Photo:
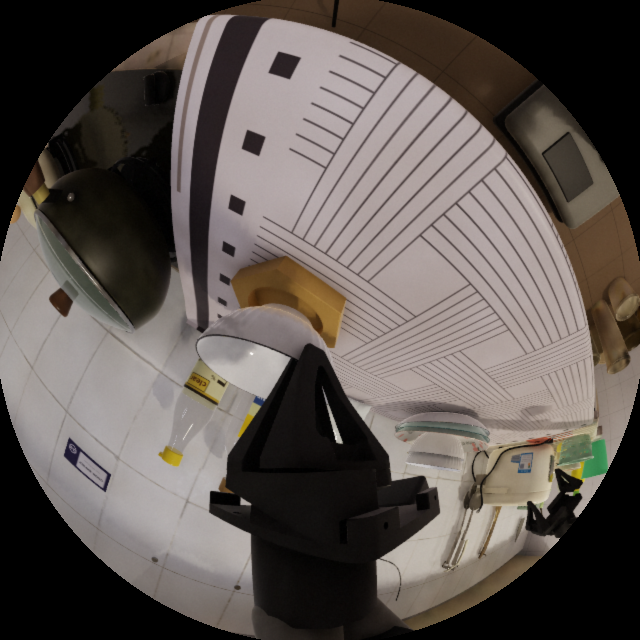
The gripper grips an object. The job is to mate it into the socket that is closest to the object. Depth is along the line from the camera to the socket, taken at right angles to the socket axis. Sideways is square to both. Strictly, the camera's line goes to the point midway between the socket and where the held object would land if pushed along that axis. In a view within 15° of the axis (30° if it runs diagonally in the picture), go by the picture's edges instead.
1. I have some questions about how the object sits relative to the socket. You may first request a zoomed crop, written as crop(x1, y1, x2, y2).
crop(190, 190, 380, 380)
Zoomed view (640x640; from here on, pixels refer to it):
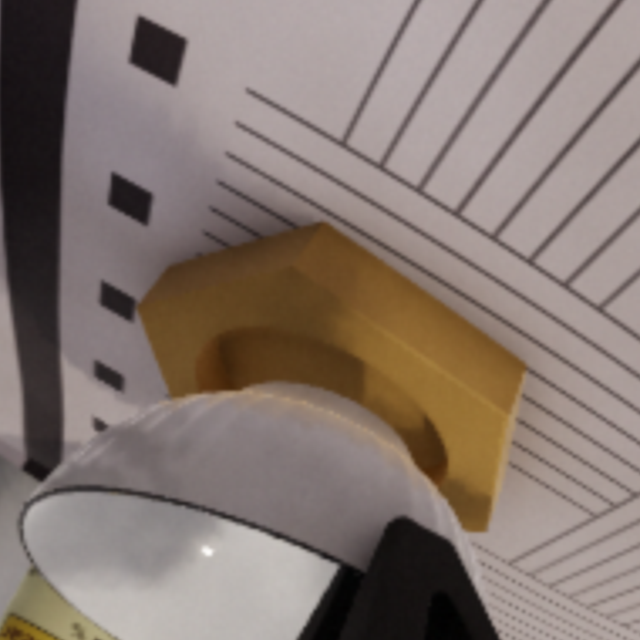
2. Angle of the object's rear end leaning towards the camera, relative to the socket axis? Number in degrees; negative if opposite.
6
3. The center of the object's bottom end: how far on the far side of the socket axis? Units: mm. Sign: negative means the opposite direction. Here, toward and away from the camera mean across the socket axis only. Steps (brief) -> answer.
Leading end at [316, 452], socket at [316, 426]
Gap along the axis ≈ 18.3 mm
Pushed straight in, it lands at [343, 400]
Its miss has a component of 35.5 px towards the camera
Scale that way ≈ 1.77 px/mm
Offset = 35.5 / 1.77 = 20.1 mm
So: -20.1
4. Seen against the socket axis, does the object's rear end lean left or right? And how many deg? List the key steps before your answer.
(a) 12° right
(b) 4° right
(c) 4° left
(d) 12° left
Leading end at [316, 452]
50 mm back along its center line: [250, 619]
If it were straight, that would be at [233, 617]
The difference has a component of 15.7 px right
At about 4.24 px/mm, that's 15.7 / 4.24 = 3.7 mm
Its rear end leans asin(3.7 / 50) = 4° that way, so its leading end points left
So: b
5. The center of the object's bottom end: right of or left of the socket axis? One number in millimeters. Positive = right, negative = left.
3.4
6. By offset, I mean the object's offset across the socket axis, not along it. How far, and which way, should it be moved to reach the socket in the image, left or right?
3.4 mm left
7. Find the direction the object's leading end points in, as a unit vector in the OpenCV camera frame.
[0.22, -0.76, 0.60]
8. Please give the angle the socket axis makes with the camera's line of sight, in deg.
61°
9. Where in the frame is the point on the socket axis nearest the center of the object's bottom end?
[290, 475]
